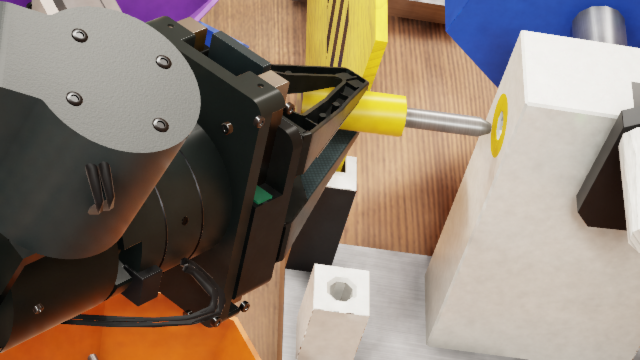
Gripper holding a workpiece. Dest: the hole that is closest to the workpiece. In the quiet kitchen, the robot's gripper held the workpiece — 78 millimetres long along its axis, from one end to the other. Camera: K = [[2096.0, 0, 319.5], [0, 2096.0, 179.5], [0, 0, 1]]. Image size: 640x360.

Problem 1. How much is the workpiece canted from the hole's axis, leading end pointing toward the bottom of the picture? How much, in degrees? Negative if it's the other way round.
-1
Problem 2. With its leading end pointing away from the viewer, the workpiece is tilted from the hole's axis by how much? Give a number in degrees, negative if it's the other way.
2
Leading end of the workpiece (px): (490, 128)
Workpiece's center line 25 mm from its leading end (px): (429, 120)
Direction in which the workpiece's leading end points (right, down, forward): [0.98, 0.12, 0.17]
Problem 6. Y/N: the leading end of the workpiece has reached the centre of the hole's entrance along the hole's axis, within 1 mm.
No
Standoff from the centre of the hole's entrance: 3.7 mm
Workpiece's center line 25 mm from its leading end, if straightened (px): (429, 119)
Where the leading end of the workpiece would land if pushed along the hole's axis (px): (499, 129)
